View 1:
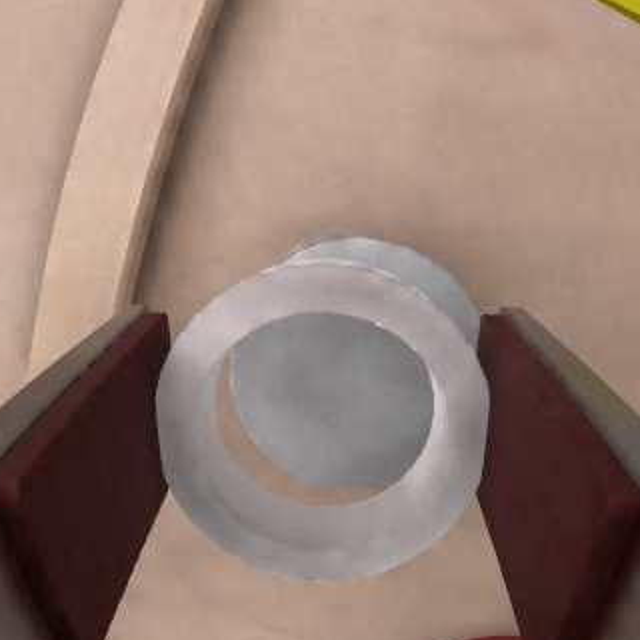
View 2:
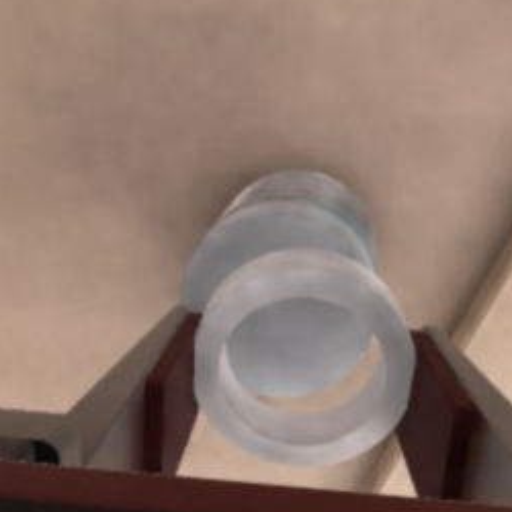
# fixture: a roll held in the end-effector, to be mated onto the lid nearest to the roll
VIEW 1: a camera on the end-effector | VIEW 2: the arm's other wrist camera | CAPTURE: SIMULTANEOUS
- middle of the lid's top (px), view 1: [362, 374]
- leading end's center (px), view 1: [323, 408]
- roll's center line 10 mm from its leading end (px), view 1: [322, 433]
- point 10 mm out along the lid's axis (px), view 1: [370, 391]
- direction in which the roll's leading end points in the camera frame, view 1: [0.03, -0.28, 0.96]
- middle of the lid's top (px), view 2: [275, 312]
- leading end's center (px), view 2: [302, 346]
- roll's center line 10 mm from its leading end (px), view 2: [301, 368]
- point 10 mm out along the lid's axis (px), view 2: [270, 329]
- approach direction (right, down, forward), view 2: [0.15, -0.42, 0.90]
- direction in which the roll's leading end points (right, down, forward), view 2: [0.07, -0.43, 0.90]
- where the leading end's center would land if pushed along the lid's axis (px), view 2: [308, 315]
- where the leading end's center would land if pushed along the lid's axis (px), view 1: [318, 377]

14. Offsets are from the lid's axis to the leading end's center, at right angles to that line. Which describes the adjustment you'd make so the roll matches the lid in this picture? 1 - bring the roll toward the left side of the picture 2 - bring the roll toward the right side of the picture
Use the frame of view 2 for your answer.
1

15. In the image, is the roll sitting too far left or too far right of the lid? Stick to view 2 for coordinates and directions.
Right
